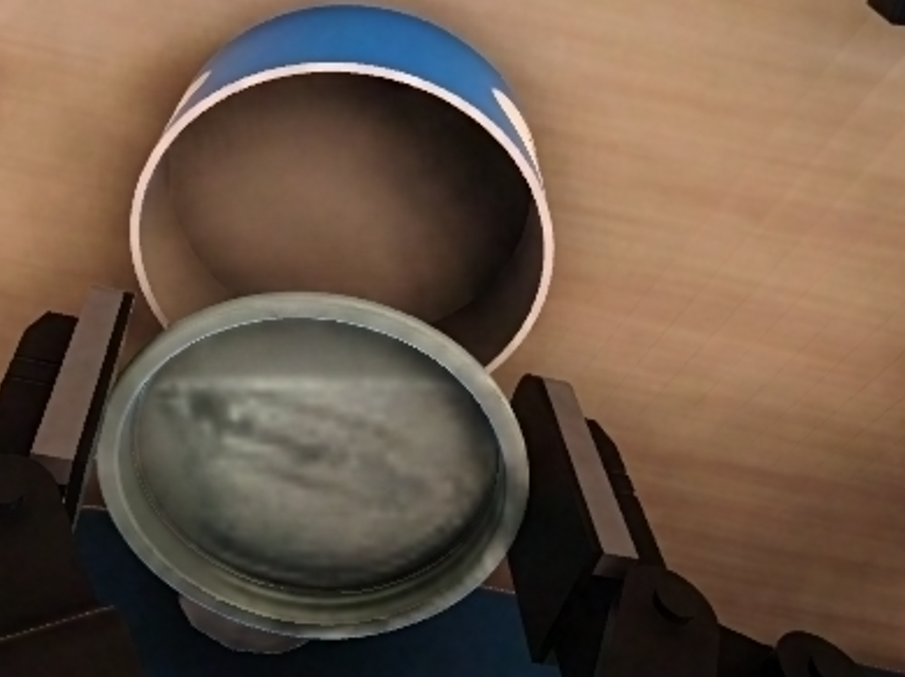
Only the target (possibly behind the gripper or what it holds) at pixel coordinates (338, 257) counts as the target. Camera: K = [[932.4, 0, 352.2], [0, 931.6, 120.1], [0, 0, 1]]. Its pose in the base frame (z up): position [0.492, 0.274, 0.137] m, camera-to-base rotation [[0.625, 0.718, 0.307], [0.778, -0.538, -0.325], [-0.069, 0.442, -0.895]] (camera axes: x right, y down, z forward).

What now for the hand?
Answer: Tilt the held object's rear end 4° to the far side, pivoting on its leading end. Shift the held object 34 mm to the near side. Then slide it straight in.
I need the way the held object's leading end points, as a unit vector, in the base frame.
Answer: [0.05, -0.05, -1.00]
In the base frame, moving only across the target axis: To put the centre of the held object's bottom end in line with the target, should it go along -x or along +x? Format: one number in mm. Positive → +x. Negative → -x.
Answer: -24
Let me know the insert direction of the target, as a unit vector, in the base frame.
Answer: [0.00, 0.00, -1.00]
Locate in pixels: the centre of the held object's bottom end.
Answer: (314, 445)
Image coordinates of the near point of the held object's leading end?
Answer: (335, 296)
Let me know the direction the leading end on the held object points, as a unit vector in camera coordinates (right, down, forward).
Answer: [0.06, -0.38, 0.92]
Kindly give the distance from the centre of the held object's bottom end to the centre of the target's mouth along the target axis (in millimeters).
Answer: 3
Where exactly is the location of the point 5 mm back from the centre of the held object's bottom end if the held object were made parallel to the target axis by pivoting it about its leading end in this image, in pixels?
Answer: (311, 469)
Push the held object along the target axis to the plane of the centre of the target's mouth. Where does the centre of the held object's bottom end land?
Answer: (316, 429)
